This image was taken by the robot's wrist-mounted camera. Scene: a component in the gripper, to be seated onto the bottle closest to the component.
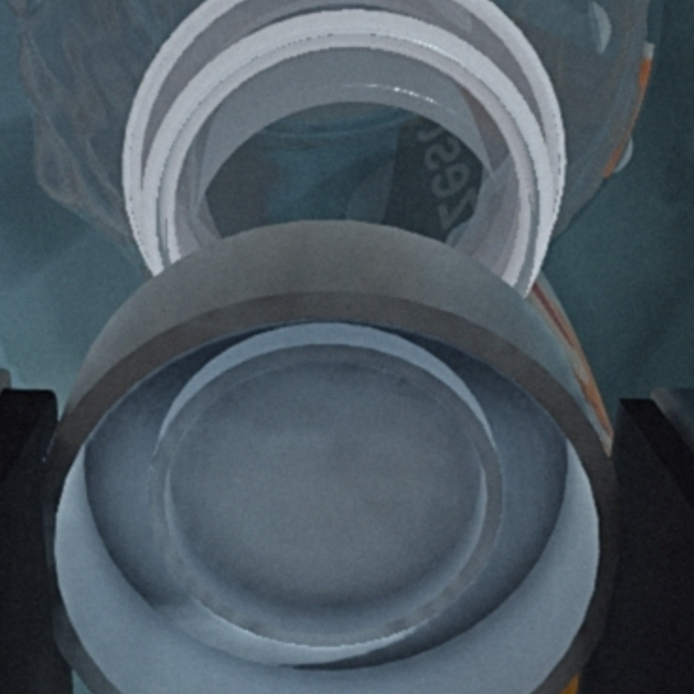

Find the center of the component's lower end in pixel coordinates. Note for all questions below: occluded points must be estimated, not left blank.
(324, 466)
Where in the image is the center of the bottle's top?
(349, 259)
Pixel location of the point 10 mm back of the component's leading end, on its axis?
(325, 550)
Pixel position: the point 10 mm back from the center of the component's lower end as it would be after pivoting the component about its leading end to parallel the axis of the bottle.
(328, 563)
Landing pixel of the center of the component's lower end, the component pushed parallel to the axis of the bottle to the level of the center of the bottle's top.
(317, 289)
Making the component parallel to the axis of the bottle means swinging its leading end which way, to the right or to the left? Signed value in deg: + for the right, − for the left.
-1
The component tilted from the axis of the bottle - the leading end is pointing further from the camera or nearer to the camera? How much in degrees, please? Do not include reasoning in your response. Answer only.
6° further
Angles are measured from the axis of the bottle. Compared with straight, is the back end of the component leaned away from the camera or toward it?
Toward the camera
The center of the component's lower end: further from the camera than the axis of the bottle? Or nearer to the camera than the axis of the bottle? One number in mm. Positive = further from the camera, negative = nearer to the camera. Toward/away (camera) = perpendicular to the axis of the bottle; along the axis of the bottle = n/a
+2.5
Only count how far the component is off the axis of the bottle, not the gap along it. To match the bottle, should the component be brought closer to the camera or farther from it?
Closer
